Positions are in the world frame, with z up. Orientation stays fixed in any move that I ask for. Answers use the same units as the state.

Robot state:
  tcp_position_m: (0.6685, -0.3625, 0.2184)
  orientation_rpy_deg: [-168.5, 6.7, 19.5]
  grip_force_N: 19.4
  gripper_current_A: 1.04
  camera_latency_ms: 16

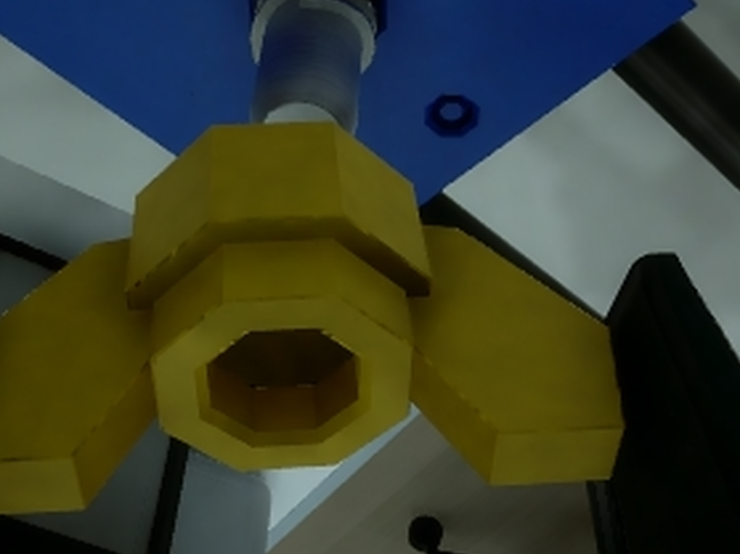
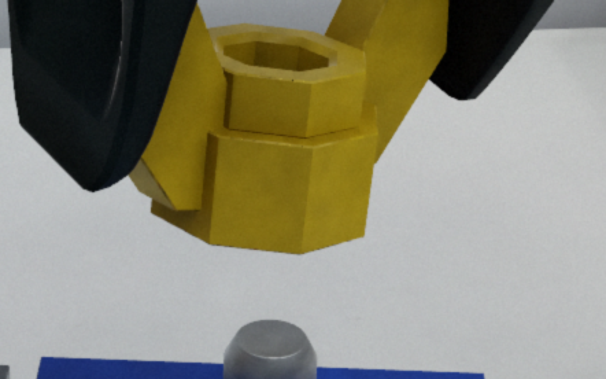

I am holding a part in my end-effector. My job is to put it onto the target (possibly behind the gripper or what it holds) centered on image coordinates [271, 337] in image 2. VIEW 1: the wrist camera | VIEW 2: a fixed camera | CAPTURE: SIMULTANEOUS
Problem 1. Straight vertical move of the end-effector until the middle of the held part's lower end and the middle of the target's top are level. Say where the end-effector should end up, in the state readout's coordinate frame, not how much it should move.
(0.6685, -0.3625, 0.1950)

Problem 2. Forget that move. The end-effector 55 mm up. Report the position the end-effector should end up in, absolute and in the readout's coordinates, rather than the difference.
(0.6685, -0.3625, 0.2734)
